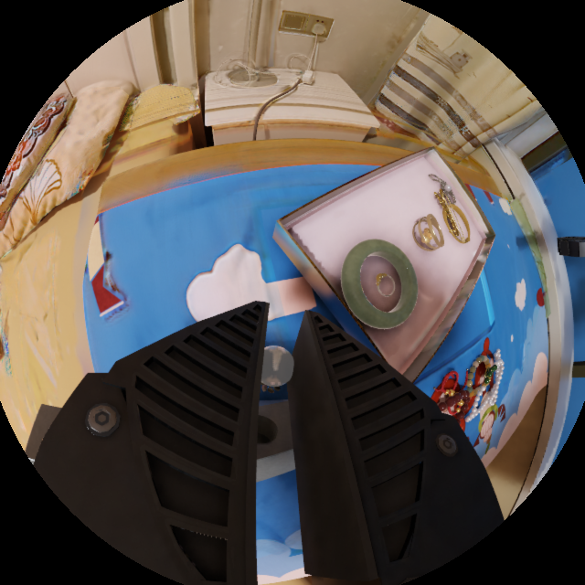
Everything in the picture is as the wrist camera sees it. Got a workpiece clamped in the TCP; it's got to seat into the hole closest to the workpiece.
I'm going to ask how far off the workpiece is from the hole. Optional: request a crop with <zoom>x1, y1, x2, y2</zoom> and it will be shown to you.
<zoom>180, 320, 350, 490</zoom>
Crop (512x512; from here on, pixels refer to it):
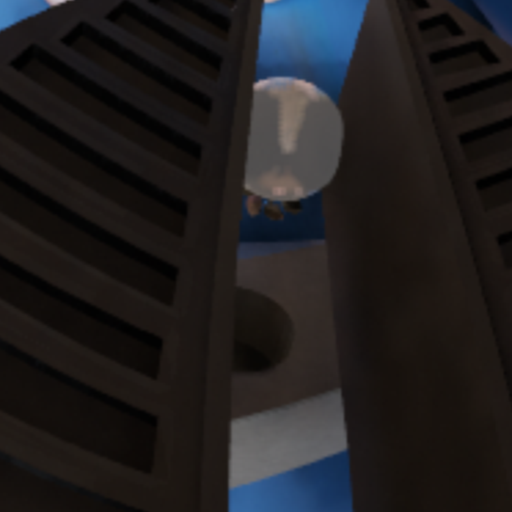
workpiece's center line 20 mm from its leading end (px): [290, 109]
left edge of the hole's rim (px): [176, 311]
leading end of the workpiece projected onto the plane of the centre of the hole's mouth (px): [239, 328]

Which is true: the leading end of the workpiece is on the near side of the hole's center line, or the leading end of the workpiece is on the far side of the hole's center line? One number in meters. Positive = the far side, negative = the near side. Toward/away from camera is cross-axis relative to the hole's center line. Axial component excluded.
-0.0003
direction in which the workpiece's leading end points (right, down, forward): [-0.19, 0.84, 0.50]
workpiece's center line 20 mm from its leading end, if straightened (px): [300, 73]
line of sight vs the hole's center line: 42°
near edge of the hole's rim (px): [225, 370]
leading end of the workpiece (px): [267, 211]

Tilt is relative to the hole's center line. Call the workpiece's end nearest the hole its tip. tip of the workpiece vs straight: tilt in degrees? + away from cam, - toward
+20°

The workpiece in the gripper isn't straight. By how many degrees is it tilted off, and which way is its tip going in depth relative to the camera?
20°, tip away from the camera
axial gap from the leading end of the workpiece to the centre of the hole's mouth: 0.0231 m
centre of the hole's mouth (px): [235, 326]
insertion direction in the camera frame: [-0.23, 0.96, 0.18]
